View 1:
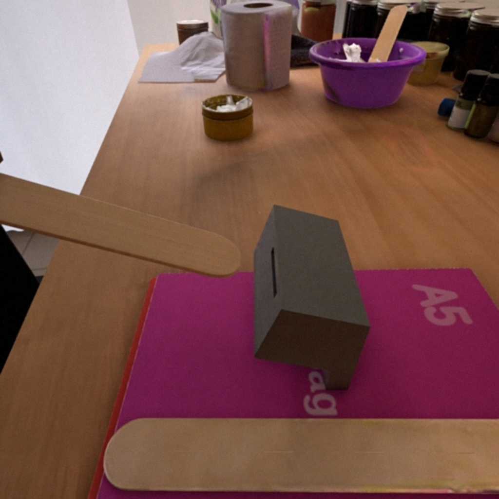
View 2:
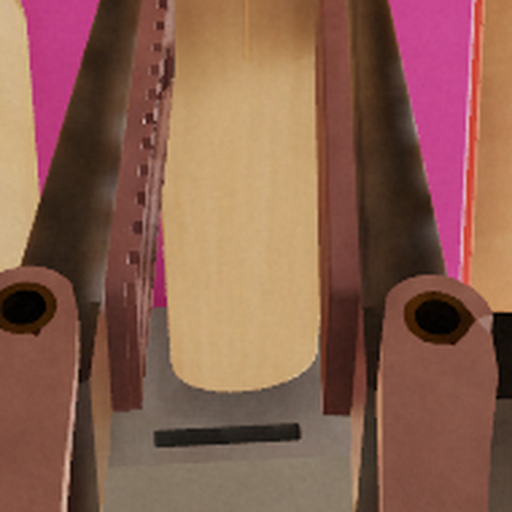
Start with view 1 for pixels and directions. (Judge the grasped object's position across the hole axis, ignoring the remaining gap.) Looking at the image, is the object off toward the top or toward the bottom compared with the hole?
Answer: It's off toward the top of the image.
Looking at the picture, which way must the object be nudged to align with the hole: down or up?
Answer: Down
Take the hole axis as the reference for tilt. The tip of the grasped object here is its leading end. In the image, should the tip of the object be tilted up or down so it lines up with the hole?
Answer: up
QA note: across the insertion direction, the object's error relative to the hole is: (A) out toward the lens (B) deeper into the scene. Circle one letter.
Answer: B
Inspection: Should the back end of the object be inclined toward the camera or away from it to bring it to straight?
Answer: The back end should be inclined 3° away from the camera.
